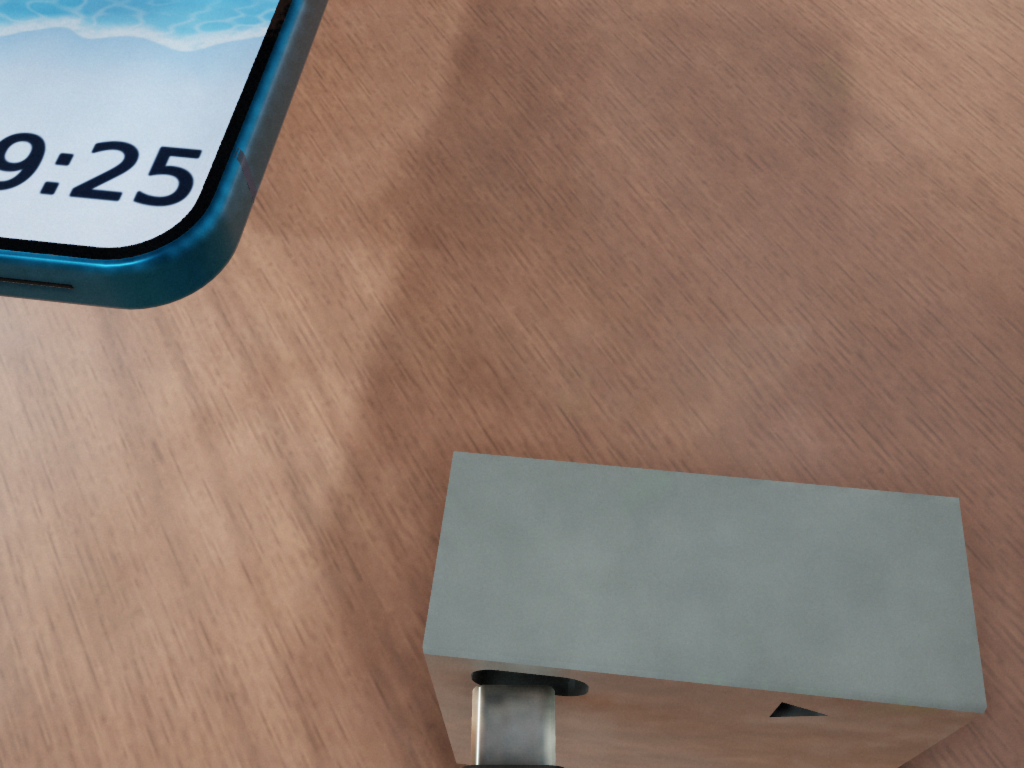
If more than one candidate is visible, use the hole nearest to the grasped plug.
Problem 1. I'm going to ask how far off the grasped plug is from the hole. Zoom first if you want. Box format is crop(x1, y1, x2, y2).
crop(360, 528, 600, 768)
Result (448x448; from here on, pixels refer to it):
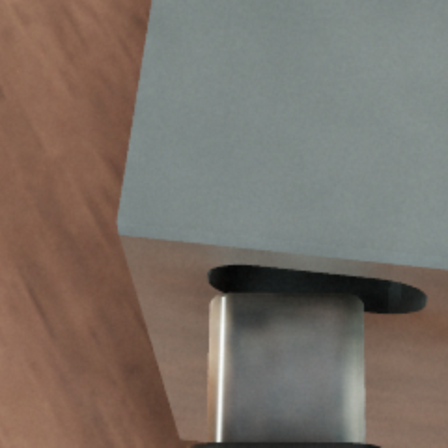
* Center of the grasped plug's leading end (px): (286, 297)
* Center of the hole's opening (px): (316, 290)
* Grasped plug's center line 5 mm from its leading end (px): (286, 393)
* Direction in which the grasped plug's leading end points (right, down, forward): [0.01, -0.85, 0.53]
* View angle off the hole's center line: 75°
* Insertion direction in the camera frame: [0.11, -0.85, 0.52]
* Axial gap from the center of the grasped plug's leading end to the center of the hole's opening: 1 mm
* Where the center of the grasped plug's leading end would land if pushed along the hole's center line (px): (288, 286)
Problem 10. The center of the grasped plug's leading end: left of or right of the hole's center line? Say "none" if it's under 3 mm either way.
none
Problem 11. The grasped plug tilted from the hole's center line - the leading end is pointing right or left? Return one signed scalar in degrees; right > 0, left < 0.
-6
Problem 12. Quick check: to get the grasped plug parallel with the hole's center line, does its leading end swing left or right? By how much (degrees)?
Right, 6°
